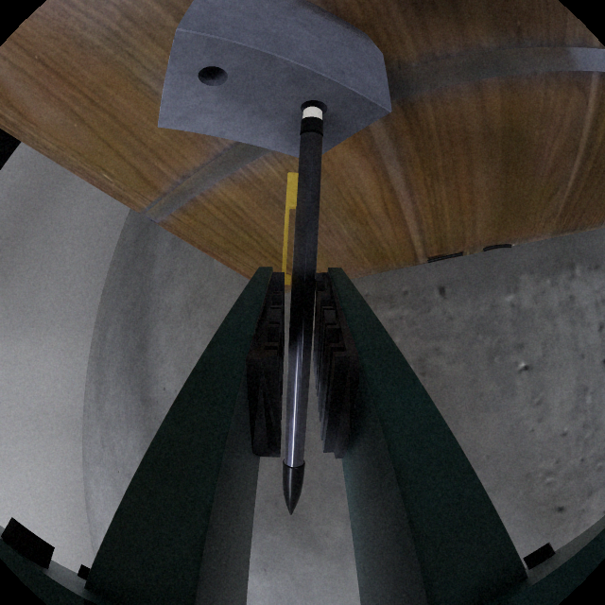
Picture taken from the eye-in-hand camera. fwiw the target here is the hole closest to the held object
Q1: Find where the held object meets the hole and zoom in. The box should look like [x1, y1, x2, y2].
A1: [270, 60, 370, 160]
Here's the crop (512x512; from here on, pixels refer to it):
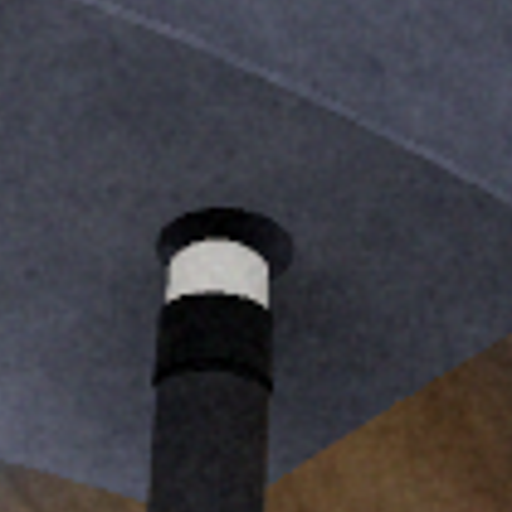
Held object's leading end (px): x=219, y=259
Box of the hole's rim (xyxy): [155, 207, 294, 289]
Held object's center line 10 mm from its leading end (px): x=212, y=385
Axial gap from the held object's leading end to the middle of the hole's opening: 0.0022 m
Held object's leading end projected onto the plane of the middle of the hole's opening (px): x=220, y=235
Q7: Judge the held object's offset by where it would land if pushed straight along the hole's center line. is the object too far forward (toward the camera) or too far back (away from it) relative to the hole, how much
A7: too far forward, 1.6 mm
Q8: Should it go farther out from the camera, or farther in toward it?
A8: Farther out from the camera, 1.6 mm.
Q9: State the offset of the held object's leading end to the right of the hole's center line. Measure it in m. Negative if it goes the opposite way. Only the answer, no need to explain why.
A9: -0.0003
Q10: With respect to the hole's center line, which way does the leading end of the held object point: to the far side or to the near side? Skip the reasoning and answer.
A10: Near side
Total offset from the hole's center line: 0.0016 m
